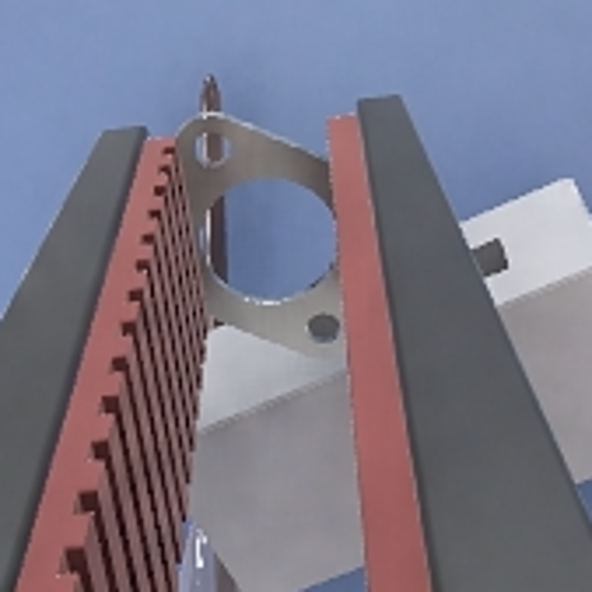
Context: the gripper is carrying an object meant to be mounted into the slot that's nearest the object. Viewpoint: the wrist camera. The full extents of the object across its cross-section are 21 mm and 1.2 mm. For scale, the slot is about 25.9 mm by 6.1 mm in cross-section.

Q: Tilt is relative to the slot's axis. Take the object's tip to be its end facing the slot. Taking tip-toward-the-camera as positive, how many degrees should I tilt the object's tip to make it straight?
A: -3 degrees
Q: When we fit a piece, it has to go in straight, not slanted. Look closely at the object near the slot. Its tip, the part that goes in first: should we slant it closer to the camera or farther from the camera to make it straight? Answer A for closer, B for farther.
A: B
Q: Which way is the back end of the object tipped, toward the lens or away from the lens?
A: Away from the lens
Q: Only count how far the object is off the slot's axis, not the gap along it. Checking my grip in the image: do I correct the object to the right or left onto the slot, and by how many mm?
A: Right, 8 mm
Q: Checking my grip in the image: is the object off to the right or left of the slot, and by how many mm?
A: Left, 8 mm
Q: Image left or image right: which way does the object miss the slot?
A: Image left
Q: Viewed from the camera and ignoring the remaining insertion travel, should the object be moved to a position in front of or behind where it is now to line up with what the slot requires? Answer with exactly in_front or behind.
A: behind
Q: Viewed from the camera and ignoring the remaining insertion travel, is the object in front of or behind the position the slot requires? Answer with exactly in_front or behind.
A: in_front
